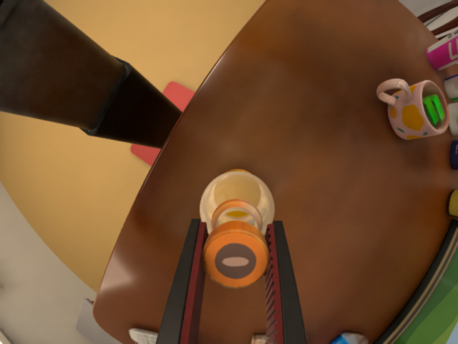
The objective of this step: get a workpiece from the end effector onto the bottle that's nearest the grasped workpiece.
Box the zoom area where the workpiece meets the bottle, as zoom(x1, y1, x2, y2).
zoom(190, 180, 320, 310)
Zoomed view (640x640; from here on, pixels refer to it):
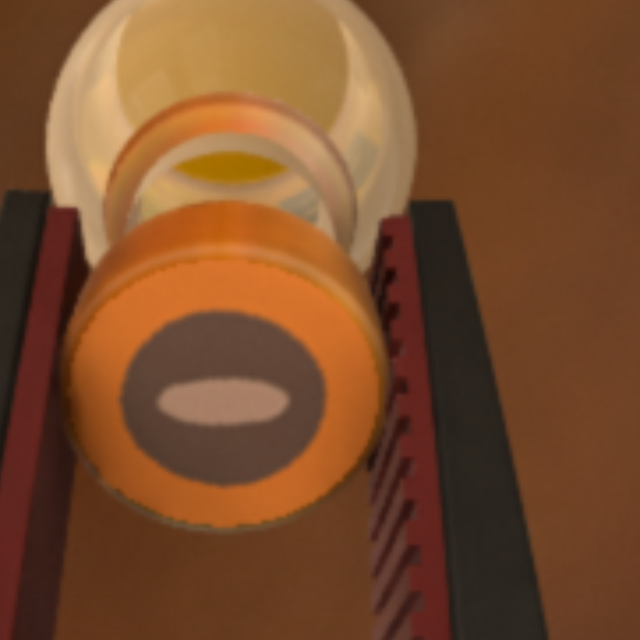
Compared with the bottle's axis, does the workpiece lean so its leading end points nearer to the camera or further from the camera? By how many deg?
1 degree nearer
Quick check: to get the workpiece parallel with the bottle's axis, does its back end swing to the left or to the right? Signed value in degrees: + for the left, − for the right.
-1
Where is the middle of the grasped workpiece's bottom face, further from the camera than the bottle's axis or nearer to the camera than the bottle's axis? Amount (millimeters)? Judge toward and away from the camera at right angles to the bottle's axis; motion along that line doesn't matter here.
4 mm further
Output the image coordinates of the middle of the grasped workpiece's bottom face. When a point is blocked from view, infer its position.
(226, 343)
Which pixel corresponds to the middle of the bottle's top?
(230, 227)
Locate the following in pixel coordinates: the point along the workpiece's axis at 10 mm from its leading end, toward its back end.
(224, 385)
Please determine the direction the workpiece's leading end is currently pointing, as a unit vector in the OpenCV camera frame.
[0.05, -0.05, 1.00]
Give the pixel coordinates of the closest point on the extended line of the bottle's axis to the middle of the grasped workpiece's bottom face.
(228, 307)
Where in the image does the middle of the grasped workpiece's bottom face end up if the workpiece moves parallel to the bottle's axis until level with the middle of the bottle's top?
(227, 257)
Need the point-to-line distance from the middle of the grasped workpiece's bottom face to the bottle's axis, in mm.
4
